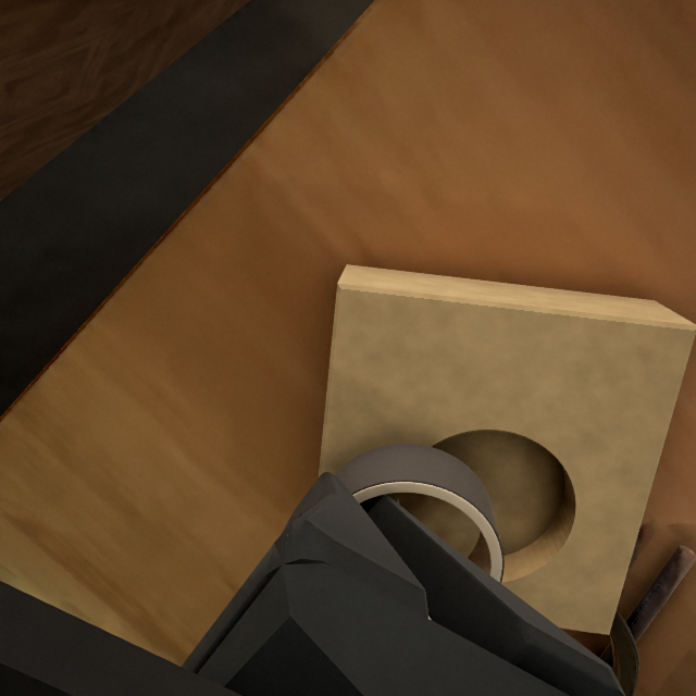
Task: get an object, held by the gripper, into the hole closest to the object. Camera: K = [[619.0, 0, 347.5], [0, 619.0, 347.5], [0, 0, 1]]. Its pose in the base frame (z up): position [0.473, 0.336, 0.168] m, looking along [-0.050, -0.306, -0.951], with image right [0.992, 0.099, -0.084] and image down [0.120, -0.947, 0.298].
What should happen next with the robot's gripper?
Shift the object 20.4 mm right. Then guide it straight in.

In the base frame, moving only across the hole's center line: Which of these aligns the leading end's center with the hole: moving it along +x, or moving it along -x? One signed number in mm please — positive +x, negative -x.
+19.8

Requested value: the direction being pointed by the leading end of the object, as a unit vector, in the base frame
[0.00, 0.02, -1.00]

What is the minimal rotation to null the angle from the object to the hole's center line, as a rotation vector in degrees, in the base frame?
[-1, 0, 0]

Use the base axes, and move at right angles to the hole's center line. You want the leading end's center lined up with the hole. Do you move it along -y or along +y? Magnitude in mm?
+y, 5.0 mm

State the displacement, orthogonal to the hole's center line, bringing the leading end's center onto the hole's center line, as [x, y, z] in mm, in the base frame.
[19.8, 5.0, 0.0]

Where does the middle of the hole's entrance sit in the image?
(485, 510)

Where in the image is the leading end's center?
(406, 520)

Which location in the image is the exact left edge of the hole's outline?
(397, 517)

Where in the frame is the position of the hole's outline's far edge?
(492, 583)

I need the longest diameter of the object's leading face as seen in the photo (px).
173 px

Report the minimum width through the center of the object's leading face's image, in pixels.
148 px

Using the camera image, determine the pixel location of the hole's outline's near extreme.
(477, 430)

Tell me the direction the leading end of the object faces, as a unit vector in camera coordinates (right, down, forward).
[0.09, -0.32, 0.94]

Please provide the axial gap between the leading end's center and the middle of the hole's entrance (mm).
1.8 mm

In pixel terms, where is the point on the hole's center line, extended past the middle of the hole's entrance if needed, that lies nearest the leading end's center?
(486, 513)

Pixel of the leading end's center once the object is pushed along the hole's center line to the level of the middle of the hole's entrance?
(405, 516)
